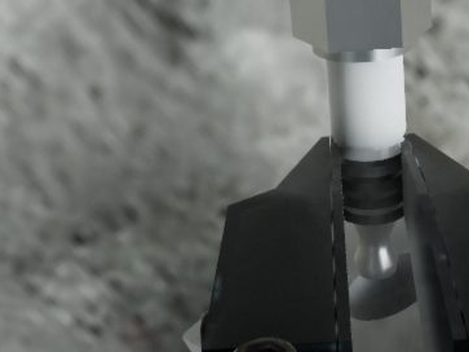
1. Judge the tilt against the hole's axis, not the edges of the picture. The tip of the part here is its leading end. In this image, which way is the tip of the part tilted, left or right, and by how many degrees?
Left, 21 degrees
